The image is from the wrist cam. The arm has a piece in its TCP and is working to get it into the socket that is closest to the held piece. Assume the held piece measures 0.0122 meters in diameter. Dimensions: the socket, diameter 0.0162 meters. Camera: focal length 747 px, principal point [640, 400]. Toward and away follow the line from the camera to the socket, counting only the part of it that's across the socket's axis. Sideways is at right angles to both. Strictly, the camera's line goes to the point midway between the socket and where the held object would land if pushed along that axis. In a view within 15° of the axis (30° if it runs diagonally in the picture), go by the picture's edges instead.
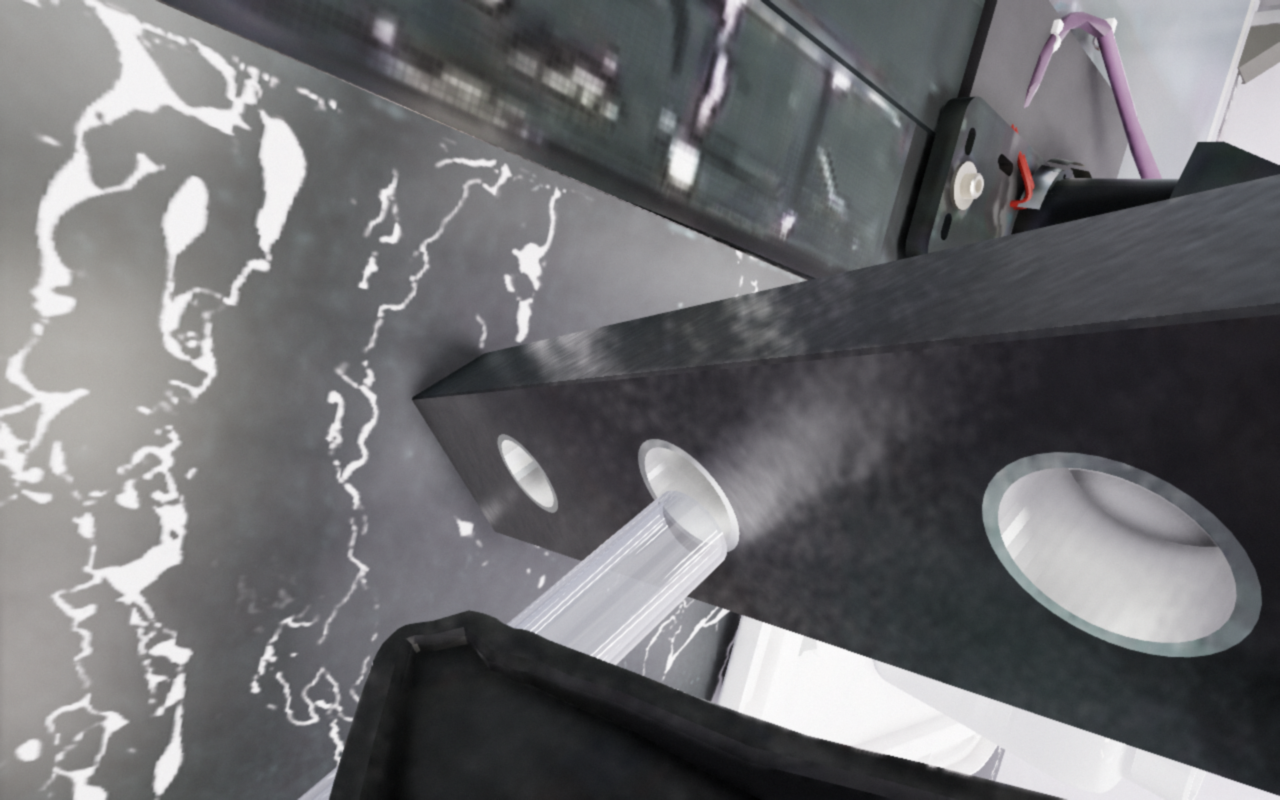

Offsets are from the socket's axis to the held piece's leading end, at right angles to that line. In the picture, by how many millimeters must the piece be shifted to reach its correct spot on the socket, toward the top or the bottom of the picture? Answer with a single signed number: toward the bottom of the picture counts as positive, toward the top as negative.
-3.7 mm

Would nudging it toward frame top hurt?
No

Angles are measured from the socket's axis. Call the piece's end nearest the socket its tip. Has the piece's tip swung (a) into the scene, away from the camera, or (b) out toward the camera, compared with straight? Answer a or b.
a
